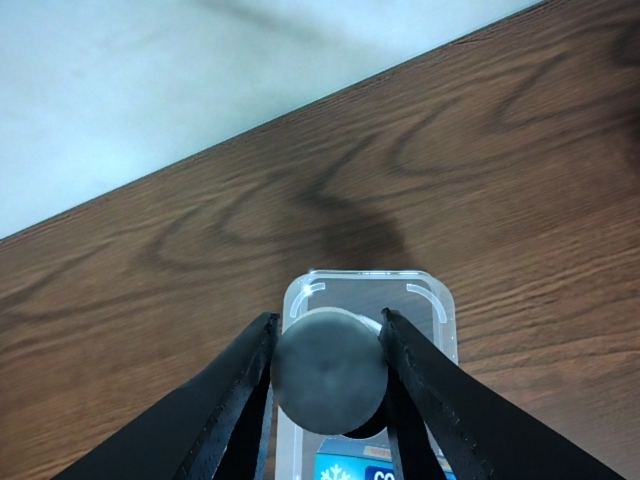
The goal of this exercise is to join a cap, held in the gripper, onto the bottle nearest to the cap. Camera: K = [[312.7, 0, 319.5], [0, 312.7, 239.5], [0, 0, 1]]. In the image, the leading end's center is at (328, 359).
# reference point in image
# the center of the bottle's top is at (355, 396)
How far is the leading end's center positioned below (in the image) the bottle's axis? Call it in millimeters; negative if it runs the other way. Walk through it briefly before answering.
Leading end at (328, 359), bottle at (355, 396)
Gap along the axis ≈ 7.0 mm
Pushed straight on, it lands at (332, 355)
Its miss has a component of 40.4 px up in the image
Scale that way ≈ 3.4 px/mm
Offset = 40.4 / 3.4 = 11.9 mm
So: -11.9

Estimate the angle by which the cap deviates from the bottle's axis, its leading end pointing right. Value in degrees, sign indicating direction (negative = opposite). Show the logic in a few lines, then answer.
Leading end at (328, 359)
10 mm back along its center line: (328, 367)
If it were straight, that would be at (323, 366)
The difference has a component of 5.3 px right
At about 3.72 px/mm, that's 5.3 / 3.72 = 1.4 mm
Its rear end leans asin(1.4 / 10) = 8° that way, so its leading end points left
So: -8

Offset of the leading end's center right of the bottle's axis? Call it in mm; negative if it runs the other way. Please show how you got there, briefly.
Leading end at (328, 359), bottle at (355, 396)
Gap along the axis ≈ 7.0 mm
Pushed straight on, it lands at (332, 355)
Its miss has a component of 22.8 px left
Scale that way ≈ 3.19 px/mm
Offset = 22.8 / 3.19 = 7.1 mm
So: -7.1
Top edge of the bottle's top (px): (354, 353)
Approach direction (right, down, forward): [0.17, 0.19, 0.97]
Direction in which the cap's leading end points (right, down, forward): [0.03, 0.15, 0.99]
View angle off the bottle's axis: 16°
